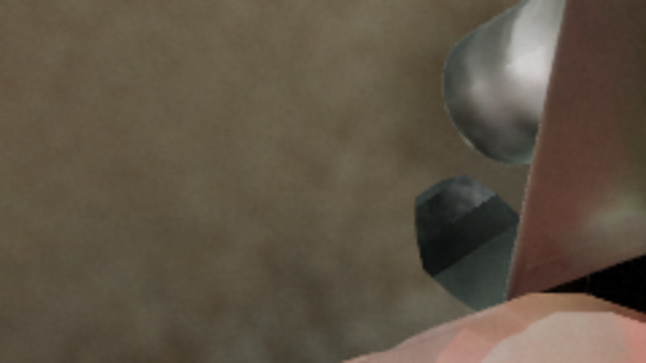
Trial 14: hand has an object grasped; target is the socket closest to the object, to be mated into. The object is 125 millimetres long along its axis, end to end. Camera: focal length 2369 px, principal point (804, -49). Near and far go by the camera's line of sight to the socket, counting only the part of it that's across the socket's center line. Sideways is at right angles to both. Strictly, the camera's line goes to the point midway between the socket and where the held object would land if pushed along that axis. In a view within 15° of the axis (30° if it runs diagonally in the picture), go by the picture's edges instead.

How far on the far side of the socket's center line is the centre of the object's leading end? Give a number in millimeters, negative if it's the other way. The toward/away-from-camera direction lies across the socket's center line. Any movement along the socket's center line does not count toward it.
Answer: -5
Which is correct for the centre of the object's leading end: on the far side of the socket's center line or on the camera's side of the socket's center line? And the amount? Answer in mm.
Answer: camera's side, 5 mm
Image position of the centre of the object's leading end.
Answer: (492, 102)
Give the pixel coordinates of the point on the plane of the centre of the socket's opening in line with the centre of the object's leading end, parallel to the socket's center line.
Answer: (356, 198)
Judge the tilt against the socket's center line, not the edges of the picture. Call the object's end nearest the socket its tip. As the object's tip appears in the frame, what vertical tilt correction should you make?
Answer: Tip tilted down
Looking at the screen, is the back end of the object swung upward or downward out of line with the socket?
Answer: downward
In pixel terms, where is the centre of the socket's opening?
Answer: (474, 243)
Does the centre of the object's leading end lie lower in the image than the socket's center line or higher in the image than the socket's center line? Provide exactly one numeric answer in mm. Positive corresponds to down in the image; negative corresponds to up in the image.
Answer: -5
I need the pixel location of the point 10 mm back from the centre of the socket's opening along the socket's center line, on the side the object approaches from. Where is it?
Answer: (595, 164)
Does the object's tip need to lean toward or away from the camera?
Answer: It needs to lean toward the camera.
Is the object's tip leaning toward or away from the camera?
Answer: It's leaning away from the camera.
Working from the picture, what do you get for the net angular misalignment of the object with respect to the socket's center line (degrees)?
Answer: 6 degrees
